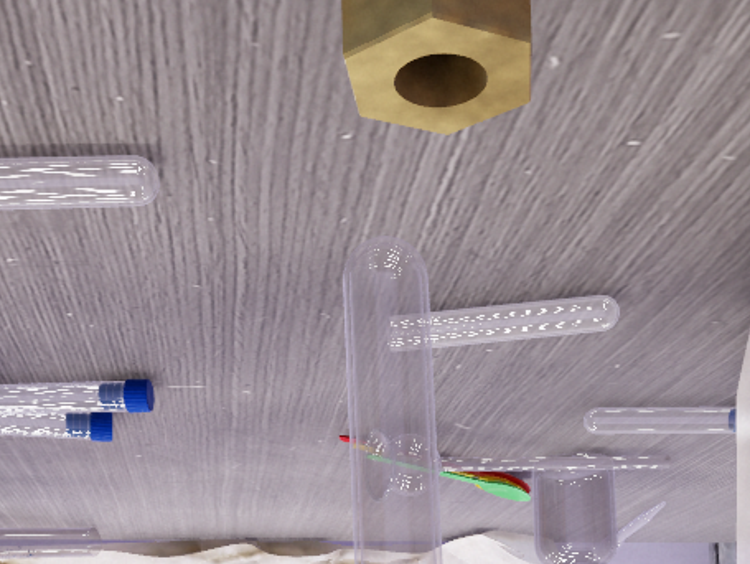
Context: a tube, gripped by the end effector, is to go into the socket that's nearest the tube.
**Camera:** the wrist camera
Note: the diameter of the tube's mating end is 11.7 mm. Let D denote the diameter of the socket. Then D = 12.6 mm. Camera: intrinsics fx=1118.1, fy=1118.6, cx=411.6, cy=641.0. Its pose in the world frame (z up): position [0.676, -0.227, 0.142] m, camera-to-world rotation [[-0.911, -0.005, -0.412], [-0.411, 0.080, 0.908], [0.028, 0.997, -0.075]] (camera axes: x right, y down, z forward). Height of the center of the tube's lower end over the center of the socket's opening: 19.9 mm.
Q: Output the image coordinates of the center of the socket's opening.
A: (440, 81)
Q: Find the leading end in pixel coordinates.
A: (383, 239)
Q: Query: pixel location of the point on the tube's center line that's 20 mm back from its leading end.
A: (390, 382)
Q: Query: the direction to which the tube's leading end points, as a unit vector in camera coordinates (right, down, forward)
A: [-0.05, -1.00, 0.07]
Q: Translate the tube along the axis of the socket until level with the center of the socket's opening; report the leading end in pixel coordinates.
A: (380, 99)
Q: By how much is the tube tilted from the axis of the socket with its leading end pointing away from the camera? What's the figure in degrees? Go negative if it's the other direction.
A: 0
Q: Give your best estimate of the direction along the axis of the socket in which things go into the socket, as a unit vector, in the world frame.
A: [0.00, 0.00, -1.00]
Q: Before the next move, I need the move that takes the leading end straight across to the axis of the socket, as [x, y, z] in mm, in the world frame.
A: [-5.9, -7.0, 0.0]
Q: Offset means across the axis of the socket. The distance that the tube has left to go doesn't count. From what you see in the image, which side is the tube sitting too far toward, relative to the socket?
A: The left
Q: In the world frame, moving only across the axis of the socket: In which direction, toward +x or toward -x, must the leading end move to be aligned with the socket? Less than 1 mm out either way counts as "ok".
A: -x
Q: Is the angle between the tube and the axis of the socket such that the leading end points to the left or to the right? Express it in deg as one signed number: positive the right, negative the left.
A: -1
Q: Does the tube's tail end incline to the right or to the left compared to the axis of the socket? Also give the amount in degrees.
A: 1° right
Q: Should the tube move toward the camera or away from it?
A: toward
